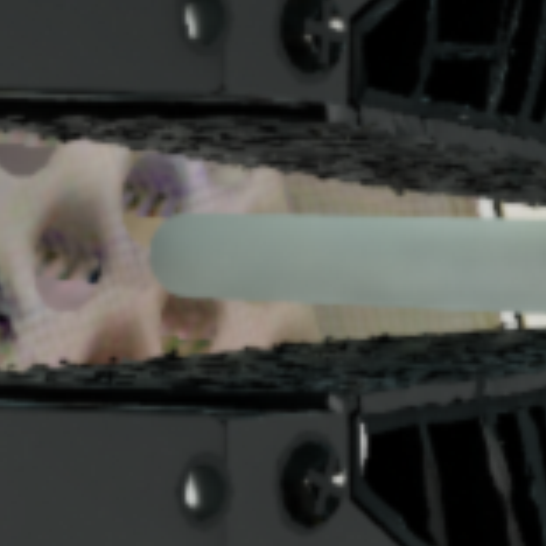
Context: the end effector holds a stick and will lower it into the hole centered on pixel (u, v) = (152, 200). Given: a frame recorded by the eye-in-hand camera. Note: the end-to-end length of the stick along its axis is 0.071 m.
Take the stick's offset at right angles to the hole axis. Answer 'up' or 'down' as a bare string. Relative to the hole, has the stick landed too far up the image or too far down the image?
down

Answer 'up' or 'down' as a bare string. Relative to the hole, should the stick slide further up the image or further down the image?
up

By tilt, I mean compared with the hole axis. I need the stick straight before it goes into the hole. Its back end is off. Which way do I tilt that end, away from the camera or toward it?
Away from the camera.

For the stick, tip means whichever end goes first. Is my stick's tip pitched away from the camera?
Yes.

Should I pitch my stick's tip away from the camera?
No.

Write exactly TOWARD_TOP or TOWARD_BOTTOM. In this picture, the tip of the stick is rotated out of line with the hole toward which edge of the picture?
TOWARD_BOTTOM
